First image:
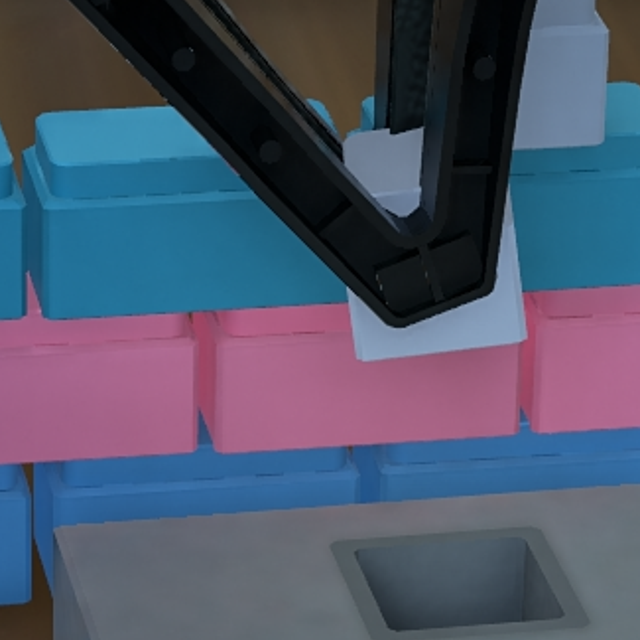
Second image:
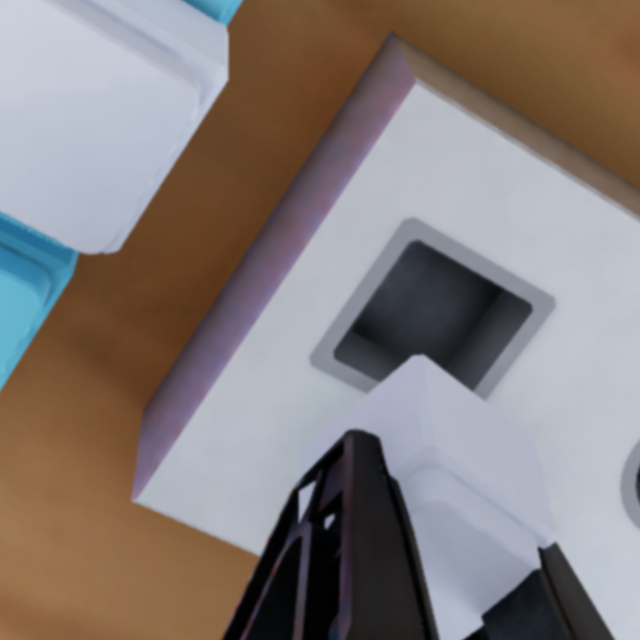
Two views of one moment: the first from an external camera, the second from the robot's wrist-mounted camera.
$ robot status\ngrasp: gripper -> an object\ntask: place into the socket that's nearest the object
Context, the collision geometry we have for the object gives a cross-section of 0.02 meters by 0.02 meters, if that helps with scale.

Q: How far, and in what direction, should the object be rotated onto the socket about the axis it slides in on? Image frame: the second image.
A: 10 degrees counterclockwise

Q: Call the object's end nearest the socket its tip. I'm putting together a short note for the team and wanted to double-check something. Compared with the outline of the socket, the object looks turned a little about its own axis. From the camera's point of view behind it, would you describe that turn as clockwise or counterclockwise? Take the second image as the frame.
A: Clockwise

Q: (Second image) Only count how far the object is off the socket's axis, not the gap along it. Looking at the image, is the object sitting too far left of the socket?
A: Yes

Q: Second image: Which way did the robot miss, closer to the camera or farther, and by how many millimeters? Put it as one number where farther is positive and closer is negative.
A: -3.9 mm

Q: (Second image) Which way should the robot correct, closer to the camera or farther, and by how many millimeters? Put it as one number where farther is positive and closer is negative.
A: +3.9 mm

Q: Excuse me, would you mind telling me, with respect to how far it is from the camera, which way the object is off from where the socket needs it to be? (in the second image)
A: Too near the camera

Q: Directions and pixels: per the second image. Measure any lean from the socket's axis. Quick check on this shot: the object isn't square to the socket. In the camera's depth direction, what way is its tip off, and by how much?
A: Toward the camera, 7°

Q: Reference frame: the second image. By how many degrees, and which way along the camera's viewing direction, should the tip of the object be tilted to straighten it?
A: 7° away from the camera

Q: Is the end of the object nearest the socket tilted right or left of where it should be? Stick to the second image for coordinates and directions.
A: right
